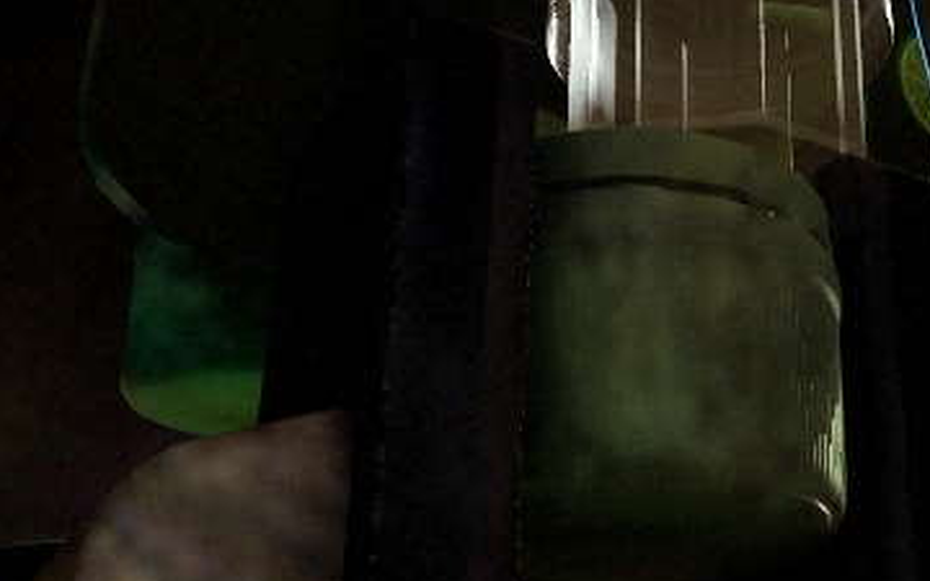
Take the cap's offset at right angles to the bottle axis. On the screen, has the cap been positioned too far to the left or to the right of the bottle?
It has been positioned too far to the left.
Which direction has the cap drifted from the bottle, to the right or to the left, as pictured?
It has drifted to the left.
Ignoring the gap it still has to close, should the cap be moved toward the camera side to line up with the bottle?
No
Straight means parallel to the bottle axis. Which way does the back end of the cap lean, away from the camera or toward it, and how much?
Toward the camera, 4.0 degrees.
